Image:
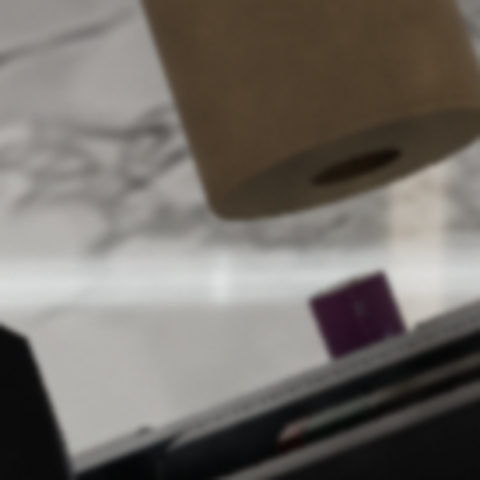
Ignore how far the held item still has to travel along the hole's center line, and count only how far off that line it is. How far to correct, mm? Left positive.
-6.0 mm
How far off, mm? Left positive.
6.0 mm
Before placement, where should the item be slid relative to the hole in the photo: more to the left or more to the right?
It should be slid more to the right.
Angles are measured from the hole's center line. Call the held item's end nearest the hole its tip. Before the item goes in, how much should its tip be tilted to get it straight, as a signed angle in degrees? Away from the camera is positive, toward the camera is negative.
+11°
